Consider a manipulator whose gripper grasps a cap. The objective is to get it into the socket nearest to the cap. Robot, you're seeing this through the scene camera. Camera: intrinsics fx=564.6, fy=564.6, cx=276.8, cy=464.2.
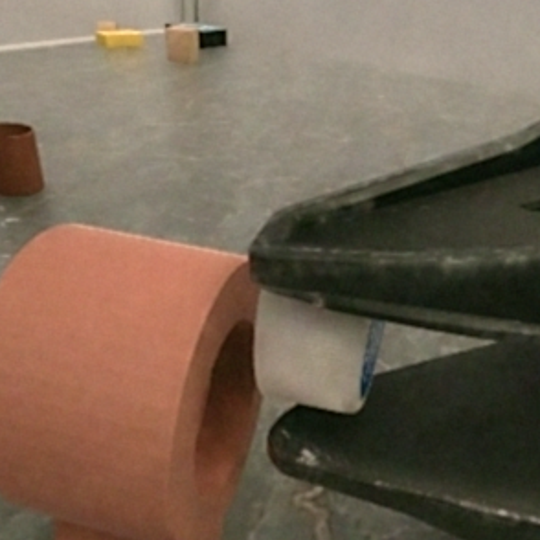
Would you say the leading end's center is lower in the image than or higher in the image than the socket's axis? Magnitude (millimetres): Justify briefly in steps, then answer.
Leading end at (285, 305), socket at (229, 411)
Gap along the axis ≈ 6.0 mm
Pushed straight in, it lands at (250, 298)
Its miss has a component of 114.8 px up in the image
Scale that way ≈ 5.98 px/mm
Offset = 114.8 / 5.98 = 19.2 mm
=> higher, 19.2 mm

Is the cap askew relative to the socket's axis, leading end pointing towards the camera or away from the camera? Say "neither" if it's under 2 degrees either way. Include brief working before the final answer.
If it were straight, the cap would be seen about 78° from end-on
It's seen about 75° from end-on
Its back end leans 78 - 75 = 3° towards the camera, so its leading end points away from the camera
=> away

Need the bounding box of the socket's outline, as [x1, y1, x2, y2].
[194, 318, 257, 500]

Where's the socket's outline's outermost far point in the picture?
(251, 408)

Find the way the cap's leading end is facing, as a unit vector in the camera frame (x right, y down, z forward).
[-0.95, -0.24, 0.21]

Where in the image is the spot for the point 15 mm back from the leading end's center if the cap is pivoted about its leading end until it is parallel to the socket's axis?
(375, 323)

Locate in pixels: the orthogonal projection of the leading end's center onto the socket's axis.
(262, 419)
